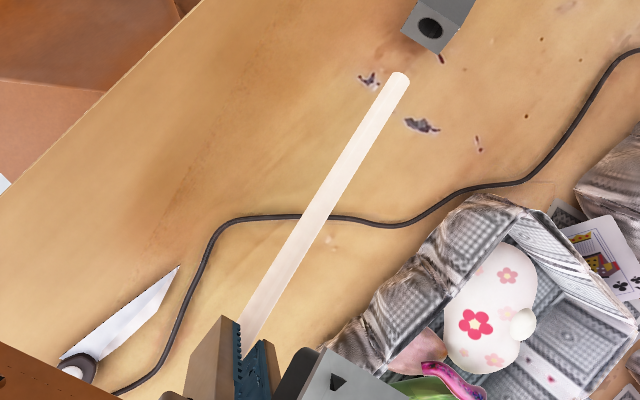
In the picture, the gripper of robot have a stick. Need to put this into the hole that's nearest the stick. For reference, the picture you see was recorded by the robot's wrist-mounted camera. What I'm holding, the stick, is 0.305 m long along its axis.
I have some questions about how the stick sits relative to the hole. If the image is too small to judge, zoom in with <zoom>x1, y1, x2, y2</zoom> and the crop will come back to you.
<zoom>320, 0, 490, 170</zoom>
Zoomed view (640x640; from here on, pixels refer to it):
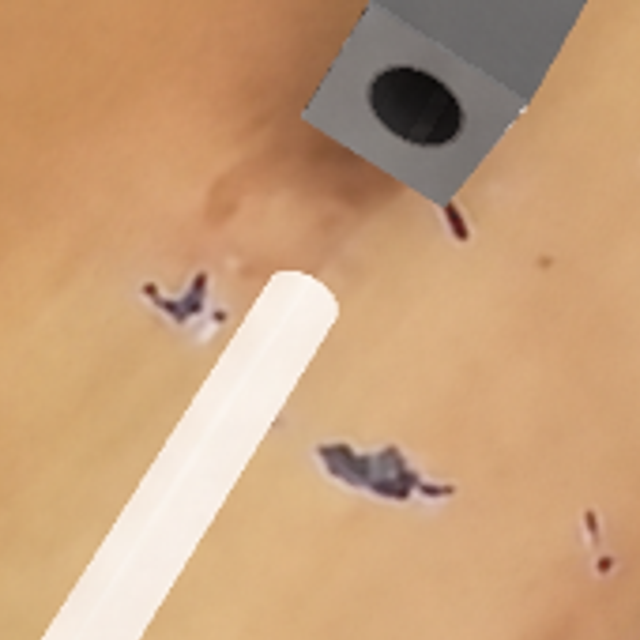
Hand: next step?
It's lined up and straight, so guide it straight in.
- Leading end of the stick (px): [303, 298]
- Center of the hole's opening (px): [415, 107]
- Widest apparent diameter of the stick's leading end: 77 px
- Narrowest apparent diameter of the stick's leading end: 45 px
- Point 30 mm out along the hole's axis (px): [326, 258]
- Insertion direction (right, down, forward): [0.49, -0.82, 0.28]
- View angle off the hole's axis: 49.0°
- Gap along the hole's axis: 37.5 mm
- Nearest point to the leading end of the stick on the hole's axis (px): [303, 297]
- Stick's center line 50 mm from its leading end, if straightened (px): [137, 580]
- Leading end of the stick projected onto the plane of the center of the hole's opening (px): [414, 108]
